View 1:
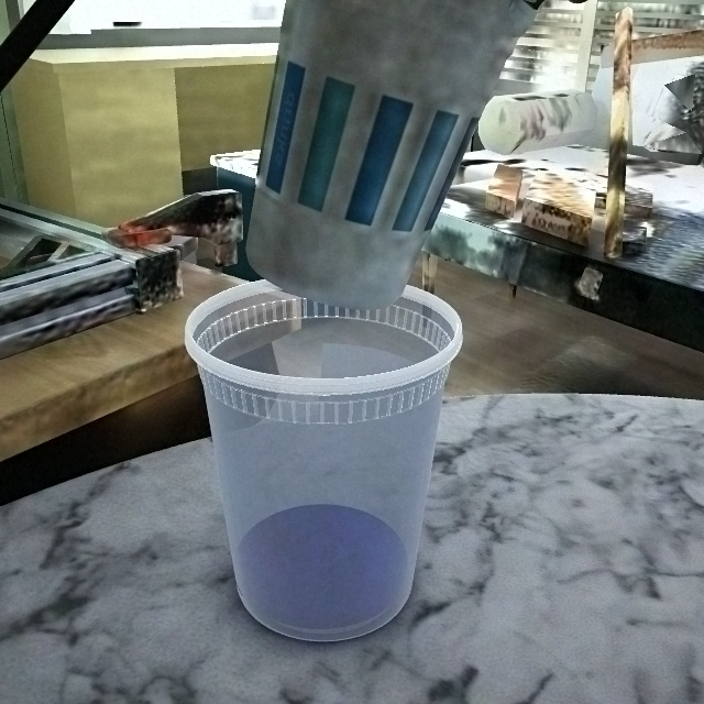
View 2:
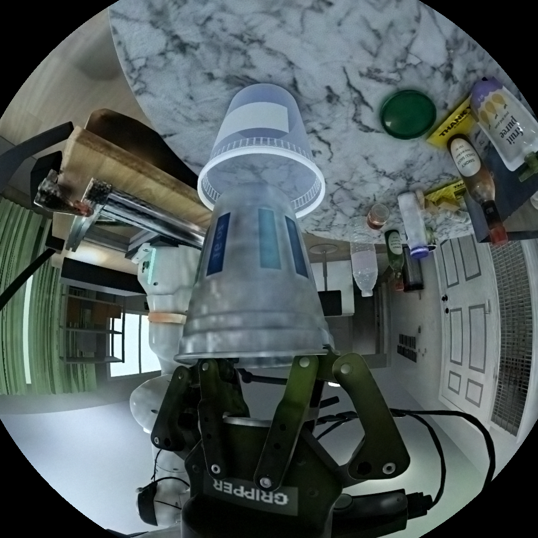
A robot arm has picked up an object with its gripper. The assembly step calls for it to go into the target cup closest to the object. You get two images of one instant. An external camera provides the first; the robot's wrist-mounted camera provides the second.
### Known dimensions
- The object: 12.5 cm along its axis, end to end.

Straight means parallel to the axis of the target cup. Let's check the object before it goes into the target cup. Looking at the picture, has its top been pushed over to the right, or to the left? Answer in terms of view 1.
Right
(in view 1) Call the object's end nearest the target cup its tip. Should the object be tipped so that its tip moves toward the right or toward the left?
Its tip should move toward the right.
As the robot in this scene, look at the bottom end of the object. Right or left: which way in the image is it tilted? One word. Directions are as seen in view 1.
left
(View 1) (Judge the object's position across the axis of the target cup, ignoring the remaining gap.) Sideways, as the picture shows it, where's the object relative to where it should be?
Too far left
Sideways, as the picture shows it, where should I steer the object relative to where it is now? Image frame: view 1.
Further right
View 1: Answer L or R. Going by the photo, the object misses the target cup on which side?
L
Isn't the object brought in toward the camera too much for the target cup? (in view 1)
No
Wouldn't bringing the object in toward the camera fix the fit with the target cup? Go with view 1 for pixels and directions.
Yes
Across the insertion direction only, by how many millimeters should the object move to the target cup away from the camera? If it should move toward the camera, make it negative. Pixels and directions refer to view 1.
-6 mm
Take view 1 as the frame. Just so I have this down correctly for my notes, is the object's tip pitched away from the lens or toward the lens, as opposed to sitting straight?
Toward
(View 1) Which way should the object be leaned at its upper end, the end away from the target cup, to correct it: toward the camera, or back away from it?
Toward the camera
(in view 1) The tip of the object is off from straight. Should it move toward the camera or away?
away
